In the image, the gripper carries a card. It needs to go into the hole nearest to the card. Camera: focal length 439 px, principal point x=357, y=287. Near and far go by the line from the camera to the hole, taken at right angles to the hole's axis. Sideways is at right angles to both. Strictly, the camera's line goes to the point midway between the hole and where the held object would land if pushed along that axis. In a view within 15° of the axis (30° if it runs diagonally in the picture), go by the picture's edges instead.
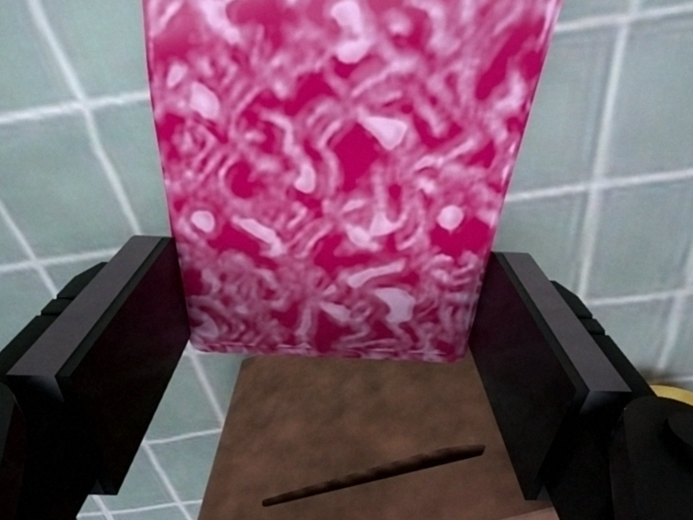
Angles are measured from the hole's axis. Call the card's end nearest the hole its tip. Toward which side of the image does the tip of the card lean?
Left
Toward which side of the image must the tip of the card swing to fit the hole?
Right
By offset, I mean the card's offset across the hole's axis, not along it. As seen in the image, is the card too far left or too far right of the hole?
Too far right
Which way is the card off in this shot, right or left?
It's off to the right.
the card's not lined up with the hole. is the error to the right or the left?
to the right
